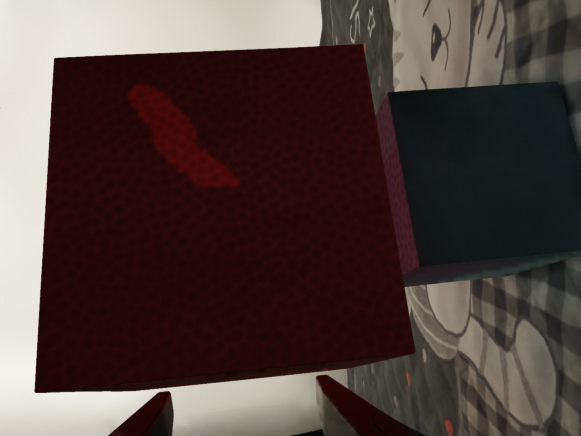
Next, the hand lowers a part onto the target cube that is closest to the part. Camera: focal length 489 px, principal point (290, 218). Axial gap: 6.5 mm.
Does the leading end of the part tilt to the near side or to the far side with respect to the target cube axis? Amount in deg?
1.3 degrees to the near side

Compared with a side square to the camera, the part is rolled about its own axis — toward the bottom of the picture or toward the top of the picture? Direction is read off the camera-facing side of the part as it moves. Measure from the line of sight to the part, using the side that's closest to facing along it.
up

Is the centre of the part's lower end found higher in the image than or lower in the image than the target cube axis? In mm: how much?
10.3 mm lower

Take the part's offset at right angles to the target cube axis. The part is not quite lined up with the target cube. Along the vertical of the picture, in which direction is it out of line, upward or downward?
Downward

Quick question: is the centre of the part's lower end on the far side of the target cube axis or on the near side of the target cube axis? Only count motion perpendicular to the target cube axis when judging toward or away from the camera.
far side

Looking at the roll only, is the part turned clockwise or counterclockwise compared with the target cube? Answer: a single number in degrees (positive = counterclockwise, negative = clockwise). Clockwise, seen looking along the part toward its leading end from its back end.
4.0

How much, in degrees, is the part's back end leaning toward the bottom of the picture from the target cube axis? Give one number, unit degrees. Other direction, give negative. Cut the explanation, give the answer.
-1.0

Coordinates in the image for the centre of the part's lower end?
(356, 232)

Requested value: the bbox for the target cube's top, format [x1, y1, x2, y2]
[351, 91, 419, 291]

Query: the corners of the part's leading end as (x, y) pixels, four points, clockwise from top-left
(363, 43), (417, 354), (351, 368), (325, 169)

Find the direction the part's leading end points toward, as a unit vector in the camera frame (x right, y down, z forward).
[0.99, -0.07, 0.08]

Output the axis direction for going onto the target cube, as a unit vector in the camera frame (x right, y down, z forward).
[0.99, -0.09, 0.11]

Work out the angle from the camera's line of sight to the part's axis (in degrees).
77.6

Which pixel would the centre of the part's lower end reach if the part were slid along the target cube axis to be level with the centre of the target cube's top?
(372, 230)
